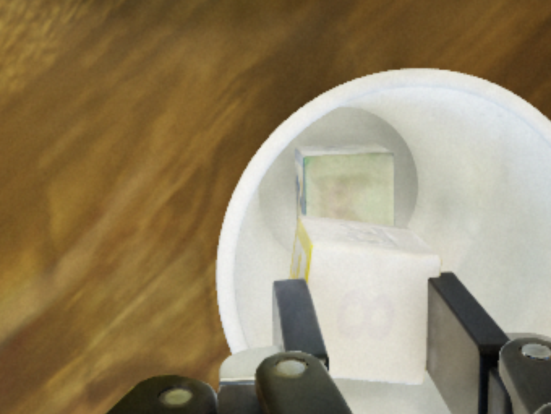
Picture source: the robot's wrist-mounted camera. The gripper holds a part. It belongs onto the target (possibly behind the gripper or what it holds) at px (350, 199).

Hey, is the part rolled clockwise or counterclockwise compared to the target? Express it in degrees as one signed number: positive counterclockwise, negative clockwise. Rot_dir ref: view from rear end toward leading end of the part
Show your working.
Across its leading end, its midline runs from (289, 270) to (401, 282)
Matched to the target, that would run from (288, 279) to (402, 273)
So it's rolled about 9° clockwise
=> -9
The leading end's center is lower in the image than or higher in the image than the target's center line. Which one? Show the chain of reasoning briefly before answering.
Leading end at (346, 276), target at (350, 199)
Gap along the axis ≈ 52.5 mm
Pushed straight on, it lands at (318, 228)
Its miss has a component of 28.7 px down in the image
Scale that way ≈ 3.04 px/mm
Offset = 28.7 / 3.04 = 9.4 mm
=> lower
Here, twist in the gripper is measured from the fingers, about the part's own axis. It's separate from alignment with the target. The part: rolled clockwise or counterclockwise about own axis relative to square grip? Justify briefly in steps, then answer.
Across its leading end, its midline runs from (289, 270) to (401, 282)
Square in the fingers, that would run from (288, 279) to (402, 273)
So it's rolled about 9° clockwise
=> clockwise
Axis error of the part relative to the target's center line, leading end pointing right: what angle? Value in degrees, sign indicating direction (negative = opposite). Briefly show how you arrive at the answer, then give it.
Leading end at (346, 276)
20 mm back along its center line: (361, 303)
If it were straight, that would be at (361, 302)
The difference has a component of 0.1 px left
At about 4.31 px/mm, that's 0.1 / 4.31 = 0.0 mm
Its rear end leans asin(0.0 / 20) = 0° that way
=> 0
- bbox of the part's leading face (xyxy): [281, 213, 410, 337]
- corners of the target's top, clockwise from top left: (303, 155), (394, 151), (396, 242), (305, 247)
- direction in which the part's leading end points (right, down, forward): [-0.10, -0.09, 0.99]
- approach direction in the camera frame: [-0.11, -0.08, 0.99]
